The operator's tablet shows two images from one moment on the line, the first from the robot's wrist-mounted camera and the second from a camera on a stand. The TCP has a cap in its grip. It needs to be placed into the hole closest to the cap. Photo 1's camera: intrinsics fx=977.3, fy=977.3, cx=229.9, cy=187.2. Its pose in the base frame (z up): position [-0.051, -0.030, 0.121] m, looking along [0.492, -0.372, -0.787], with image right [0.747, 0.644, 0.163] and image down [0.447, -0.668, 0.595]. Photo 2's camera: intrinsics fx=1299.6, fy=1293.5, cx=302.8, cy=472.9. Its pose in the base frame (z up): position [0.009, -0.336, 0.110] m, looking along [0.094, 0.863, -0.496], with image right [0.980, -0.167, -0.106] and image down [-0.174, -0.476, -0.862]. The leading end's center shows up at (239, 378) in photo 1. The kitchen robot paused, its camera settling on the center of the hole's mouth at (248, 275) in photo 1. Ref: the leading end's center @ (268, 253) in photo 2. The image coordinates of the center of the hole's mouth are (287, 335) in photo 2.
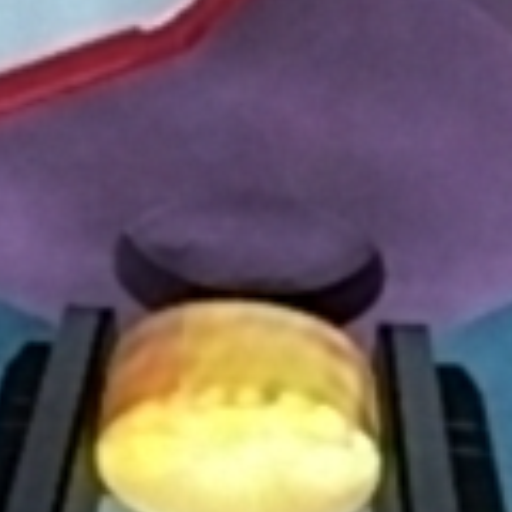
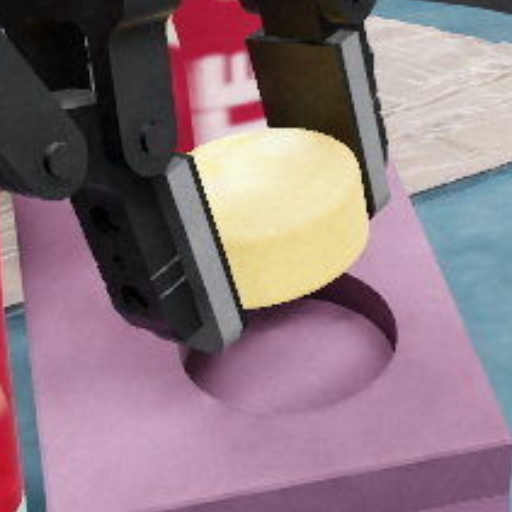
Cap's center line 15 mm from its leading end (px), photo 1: (234, 468)
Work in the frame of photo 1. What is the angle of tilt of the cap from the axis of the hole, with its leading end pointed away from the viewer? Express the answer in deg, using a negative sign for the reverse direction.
10.3
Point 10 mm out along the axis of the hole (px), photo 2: (284, 298)
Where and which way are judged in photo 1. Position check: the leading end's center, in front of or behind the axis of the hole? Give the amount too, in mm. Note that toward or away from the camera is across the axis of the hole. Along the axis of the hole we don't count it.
In front, 3.2 mm
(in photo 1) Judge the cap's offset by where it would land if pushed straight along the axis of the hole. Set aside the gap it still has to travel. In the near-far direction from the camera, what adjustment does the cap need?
Move it farther from the camera.
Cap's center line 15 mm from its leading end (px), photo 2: (252, 185)
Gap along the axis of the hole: 19.9 mm
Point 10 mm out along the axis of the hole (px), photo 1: (244, 329)
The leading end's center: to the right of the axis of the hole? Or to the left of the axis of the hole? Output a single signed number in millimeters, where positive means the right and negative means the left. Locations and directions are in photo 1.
-0.2
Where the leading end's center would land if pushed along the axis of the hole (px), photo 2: (274, 329)
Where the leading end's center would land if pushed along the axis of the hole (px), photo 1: (247, 264)
